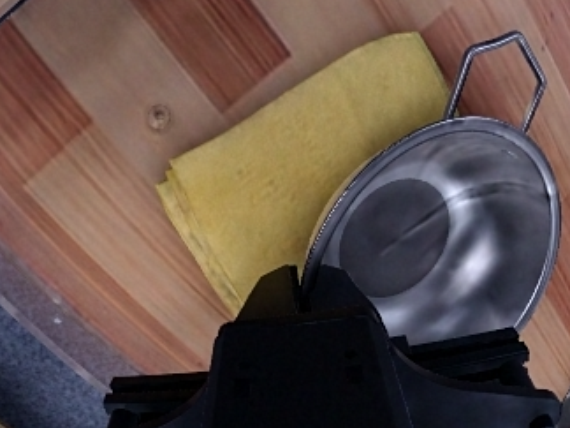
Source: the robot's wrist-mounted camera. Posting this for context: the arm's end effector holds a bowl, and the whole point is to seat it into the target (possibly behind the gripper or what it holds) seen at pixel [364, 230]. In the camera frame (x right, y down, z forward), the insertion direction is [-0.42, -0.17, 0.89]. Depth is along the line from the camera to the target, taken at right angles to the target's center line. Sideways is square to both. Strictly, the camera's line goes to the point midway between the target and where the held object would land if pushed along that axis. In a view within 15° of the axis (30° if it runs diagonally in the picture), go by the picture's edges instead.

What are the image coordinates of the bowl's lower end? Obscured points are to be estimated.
[395, 239]
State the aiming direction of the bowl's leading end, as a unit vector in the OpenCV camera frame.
[-0.46, -0.27, 0.84]
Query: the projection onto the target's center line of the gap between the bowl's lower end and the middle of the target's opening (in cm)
0.55 cm
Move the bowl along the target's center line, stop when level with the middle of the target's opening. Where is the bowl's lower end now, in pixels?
[388, 235]
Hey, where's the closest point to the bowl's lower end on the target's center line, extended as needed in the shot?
[371, 234]
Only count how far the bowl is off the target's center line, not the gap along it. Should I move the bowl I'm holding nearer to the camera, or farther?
I should move it nearer.
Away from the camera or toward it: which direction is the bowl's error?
Away from the camera.
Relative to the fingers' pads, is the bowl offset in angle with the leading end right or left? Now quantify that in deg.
left, 21°
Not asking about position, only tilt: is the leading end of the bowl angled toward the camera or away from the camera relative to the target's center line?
toward
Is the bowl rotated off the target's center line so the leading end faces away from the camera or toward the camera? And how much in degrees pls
toward, 6°
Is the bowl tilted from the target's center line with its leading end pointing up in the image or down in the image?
up
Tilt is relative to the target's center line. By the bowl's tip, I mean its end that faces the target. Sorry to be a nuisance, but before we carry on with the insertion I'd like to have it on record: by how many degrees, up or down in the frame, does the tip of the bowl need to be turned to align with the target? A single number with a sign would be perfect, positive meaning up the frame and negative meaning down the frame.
-4°
